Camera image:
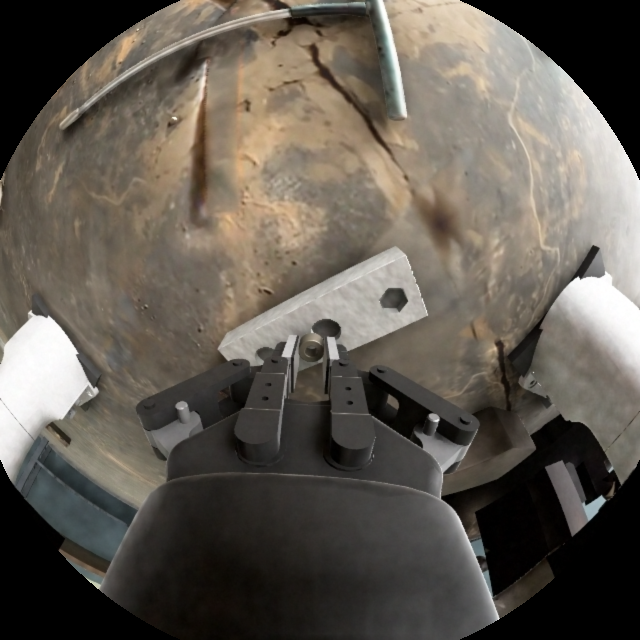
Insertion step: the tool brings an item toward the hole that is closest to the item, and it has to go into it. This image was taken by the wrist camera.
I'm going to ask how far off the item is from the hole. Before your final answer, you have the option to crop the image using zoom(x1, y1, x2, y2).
zoom(250, 290, 350, 390)
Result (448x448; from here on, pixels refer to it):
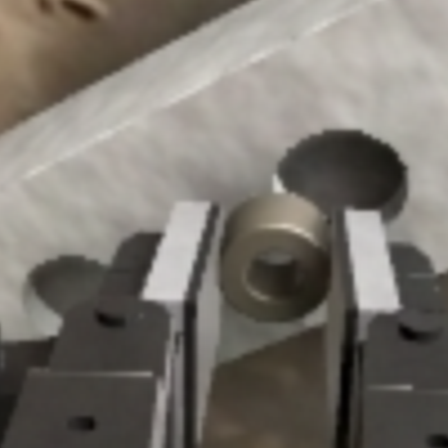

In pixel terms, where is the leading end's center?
[276, 239]

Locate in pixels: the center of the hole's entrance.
[341, 187]

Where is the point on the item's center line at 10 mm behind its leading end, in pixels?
[274, 274]

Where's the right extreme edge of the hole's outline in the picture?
[408, 190]

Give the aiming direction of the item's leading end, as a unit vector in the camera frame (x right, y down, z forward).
[0.00, -0.41, 0.91]

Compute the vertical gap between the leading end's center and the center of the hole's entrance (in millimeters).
4.4

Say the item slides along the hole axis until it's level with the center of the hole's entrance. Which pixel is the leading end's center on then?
[278, 222]

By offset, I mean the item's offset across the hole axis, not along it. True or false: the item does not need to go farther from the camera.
True

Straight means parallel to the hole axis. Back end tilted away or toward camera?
toward

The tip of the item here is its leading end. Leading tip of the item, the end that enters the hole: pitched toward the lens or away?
Away

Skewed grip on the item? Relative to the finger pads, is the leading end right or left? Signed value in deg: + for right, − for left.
0

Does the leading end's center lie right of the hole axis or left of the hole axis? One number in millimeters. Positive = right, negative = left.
-9.4

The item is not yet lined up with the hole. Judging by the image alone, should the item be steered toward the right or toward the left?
Toward the right
